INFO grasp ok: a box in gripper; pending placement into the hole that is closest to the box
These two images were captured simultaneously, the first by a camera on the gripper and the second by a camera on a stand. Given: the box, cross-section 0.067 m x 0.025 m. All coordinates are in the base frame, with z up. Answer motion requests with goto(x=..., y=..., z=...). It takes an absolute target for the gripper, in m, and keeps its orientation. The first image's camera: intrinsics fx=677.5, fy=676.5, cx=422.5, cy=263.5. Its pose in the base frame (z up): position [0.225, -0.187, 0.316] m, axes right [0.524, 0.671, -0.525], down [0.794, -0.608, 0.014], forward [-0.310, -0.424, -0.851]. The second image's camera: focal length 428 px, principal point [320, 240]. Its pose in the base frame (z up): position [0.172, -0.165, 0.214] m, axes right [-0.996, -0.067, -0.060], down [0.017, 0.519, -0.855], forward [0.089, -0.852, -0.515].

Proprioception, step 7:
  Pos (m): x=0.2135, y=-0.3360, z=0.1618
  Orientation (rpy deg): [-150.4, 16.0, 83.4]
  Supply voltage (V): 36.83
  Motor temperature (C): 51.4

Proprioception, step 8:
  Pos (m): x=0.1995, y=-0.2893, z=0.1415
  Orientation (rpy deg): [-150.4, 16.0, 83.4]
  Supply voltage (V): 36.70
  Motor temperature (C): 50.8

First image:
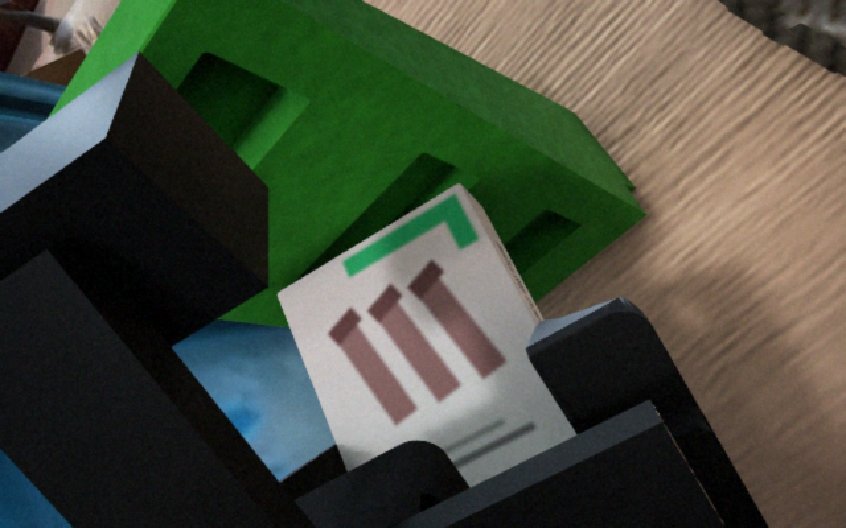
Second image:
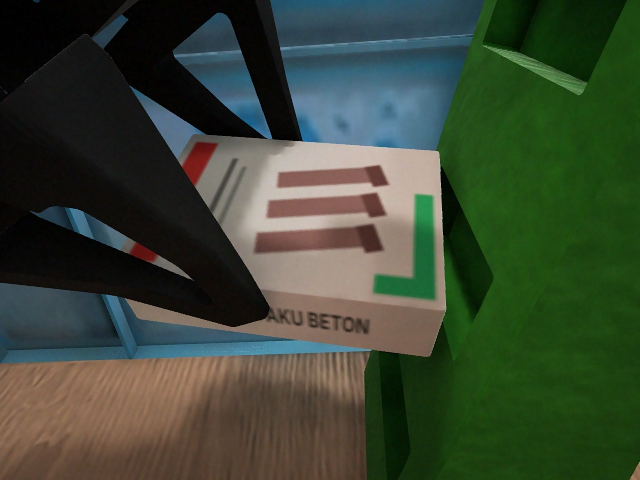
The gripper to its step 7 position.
goto(x=0.2135, y=-0.3360, z=0.1618)

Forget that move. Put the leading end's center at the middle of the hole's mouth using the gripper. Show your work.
Now at x=0.1995, y=-0.2893, z=0.1415
Move by x=-0.0035, y=-0.0001, z=-0.0013
x: 0.1995 - 0.0035 = 0.1960
y: -0.2893 - 0.0001 = -0.2894
z: 0.1415 - 0.0013 = 0.1402
=> goto(x=0.1960, y=-0.2894, z=0.1402)
